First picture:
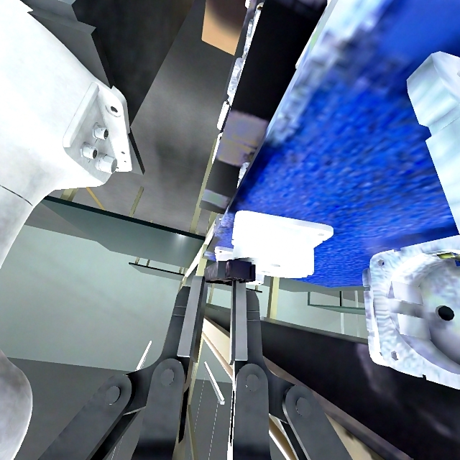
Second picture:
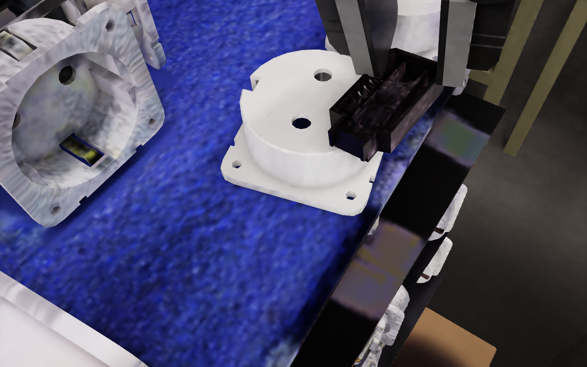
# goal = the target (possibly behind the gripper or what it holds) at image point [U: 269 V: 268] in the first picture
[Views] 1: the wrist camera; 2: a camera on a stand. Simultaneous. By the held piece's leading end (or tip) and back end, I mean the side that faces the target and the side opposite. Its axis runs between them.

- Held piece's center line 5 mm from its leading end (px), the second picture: (385, 99)
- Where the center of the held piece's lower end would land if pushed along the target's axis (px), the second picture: (383, 121)
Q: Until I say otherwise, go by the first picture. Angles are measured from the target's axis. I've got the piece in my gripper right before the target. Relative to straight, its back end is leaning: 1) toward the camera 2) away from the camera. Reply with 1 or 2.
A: 2
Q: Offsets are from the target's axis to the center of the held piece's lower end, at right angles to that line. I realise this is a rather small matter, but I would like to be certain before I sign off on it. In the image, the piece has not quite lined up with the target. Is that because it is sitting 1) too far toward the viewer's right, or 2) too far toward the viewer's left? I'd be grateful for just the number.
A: 2
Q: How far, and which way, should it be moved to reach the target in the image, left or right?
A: 20.9 mm right
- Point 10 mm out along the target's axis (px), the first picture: (267, 288)
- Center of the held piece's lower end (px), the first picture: (228, 266)
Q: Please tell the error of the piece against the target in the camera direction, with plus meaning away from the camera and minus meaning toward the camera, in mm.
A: -4.6 mm
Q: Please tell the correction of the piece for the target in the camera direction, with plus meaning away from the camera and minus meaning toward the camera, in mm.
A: +4.6 mm
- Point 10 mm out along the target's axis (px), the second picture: (312, 70)
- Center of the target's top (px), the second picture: (312, 97)
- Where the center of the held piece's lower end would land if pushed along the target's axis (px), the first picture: (229, 260)
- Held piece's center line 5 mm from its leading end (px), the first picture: (227, 276)
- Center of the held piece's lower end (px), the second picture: (385, 113)
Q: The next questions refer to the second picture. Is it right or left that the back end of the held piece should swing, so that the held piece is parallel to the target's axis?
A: Right
